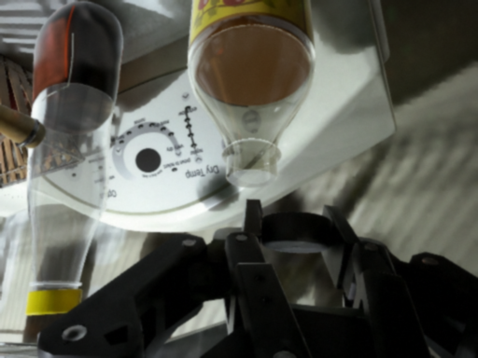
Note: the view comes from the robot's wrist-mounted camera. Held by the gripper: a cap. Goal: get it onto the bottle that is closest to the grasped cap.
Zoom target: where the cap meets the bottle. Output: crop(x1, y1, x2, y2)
crop(160, 100, 370, 310)
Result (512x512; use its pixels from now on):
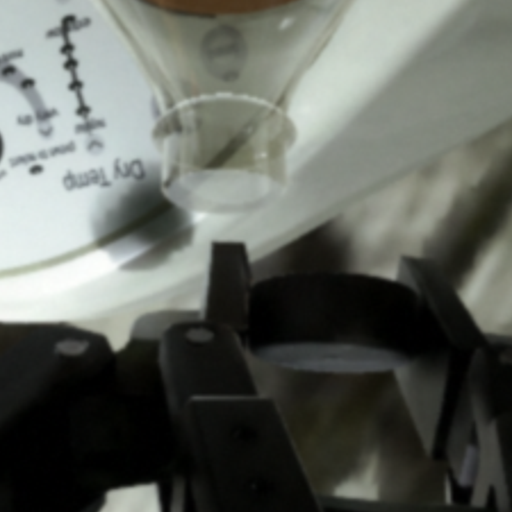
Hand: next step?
Tilt the cap's tail end 4 degrees right, pivoting on its leading end. Shift the cap 1.96 cm left and 0.21 cm away from the camera. Then push it straight on.
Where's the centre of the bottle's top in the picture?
(224, 193)
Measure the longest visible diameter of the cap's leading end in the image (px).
169 px
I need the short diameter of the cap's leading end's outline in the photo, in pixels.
43 px
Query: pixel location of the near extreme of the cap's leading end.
(336, 271)
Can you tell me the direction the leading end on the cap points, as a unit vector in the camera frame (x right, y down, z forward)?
[0.08, -0.93, 0.36]
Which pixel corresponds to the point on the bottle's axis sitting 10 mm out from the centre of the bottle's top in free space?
(224, 241)
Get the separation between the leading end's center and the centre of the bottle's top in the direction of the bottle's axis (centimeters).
2.16 cm
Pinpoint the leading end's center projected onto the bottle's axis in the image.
(225, 300)
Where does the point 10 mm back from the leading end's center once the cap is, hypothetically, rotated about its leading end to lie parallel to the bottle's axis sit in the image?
(335, 349)
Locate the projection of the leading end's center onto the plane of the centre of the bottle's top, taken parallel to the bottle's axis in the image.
(325, 185)
